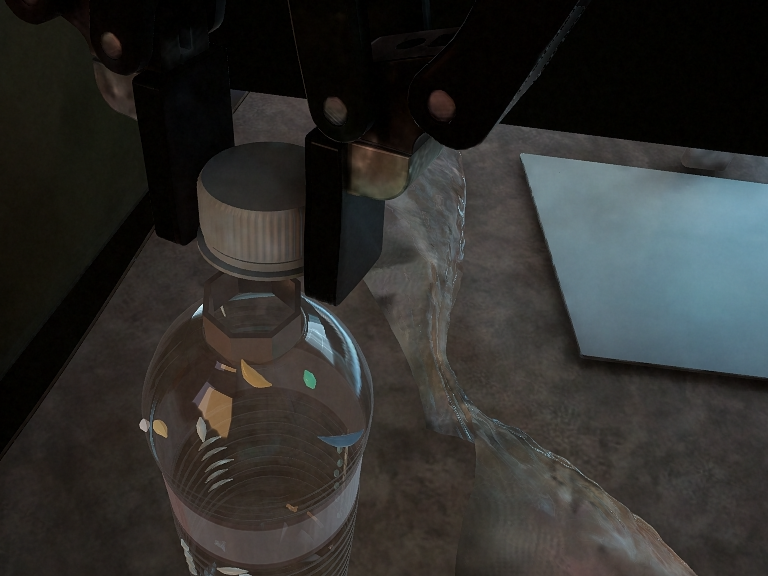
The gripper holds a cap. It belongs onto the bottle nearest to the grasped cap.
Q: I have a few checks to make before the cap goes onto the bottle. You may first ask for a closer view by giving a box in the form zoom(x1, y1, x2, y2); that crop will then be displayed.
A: zoom(220, 140, 480, 400)
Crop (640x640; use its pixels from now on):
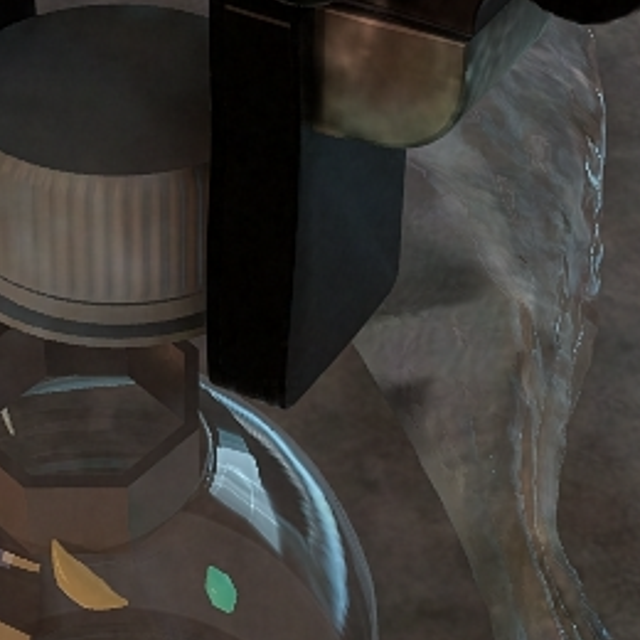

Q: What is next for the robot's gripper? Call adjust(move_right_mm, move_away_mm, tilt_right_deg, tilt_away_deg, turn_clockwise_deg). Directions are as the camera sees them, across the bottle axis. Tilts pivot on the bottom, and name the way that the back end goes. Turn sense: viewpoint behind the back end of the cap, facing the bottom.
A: adjust(-4.7, 2.0, -1, -15, 0)

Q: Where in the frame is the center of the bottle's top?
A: [79, 388]

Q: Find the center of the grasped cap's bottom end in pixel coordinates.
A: [124, 239]

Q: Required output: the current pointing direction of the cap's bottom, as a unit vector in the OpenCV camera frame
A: [-0.06, 0.78, 0.63]

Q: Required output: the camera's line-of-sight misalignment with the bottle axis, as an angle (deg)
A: 36 deg

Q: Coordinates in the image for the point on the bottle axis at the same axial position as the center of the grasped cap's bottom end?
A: [68, 224]

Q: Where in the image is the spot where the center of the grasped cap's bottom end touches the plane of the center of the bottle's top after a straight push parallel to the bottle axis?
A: [130, 402]
